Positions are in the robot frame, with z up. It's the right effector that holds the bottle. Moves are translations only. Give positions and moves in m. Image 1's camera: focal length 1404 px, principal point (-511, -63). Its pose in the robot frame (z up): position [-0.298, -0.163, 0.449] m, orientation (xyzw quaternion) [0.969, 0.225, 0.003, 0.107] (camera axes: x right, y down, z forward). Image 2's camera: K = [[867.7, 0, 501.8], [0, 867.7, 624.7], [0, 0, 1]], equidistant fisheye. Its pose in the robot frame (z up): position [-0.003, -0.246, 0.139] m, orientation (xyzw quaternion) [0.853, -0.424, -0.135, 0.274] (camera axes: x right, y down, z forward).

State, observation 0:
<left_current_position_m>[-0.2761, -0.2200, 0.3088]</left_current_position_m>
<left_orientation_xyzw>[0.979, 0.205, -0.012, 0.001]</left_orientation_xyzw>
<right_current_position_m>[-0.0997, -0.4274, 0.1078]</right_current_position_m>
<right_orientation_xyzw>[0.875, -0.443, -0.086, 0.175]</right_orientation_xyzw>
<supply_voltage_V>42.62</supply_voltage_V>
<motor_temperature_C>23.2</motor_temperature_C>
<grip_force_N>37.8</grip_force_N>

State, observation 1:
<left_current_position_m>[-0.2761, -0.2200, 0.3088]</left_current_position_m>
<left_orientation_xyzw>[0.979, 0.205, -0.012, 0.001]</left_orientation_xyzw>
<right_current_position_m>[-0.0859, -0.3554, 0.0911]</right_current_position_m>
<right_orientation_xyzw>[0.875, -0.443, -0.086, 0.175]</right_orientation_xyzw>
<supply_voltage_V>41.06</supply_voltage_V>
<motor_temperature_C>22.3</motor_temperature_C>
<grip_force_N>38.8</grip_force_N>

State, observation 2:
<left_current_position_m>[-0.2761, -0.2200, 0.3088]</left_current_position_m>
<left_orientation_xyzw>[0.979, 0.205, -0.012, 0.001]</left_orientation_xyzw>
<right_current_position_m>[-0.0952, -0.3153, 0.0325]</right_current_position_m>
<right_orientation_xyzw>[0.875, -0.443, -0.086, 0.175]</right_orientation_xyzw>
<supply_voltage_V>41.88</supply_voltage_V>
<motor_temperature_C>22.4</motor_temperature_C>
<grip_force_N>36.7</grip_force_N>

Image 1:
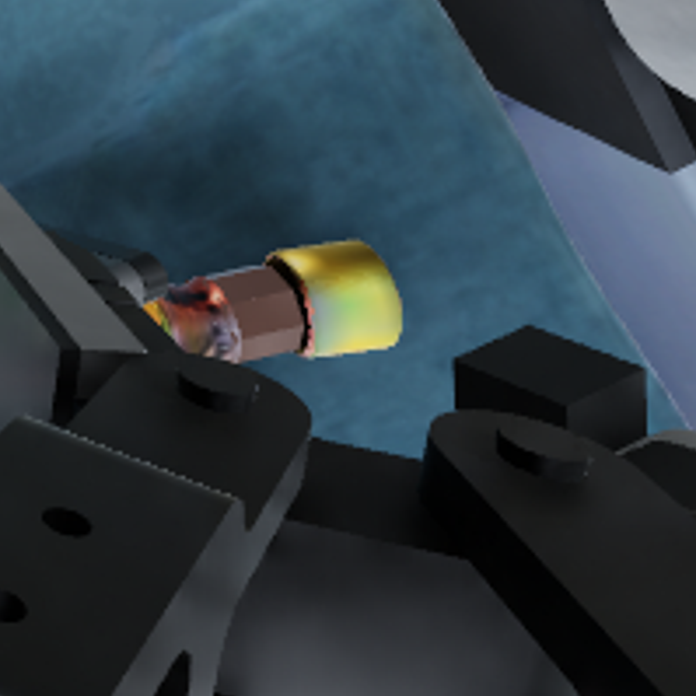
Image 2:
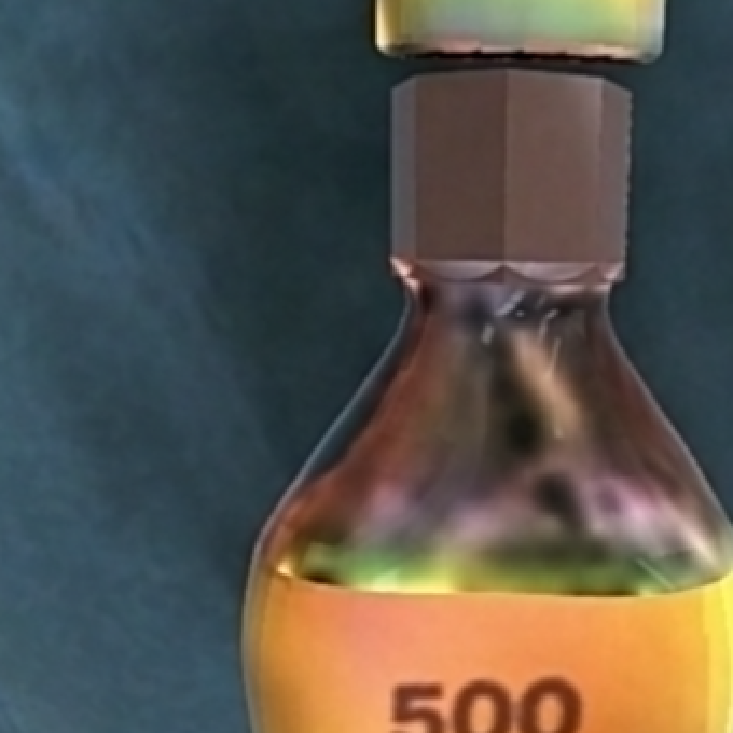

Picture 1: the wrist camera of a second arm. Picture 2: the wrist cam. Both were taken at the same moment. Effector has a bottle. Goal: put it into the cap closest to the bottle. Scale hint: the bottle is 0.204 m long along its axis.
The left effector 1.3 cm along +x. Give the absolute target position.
[-0.2631, -0.2200, 0.3088]
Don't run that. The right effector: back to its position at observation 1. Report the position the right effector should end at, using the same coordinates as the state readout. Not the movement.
[-0.0859, -0.3554, 0.0911]
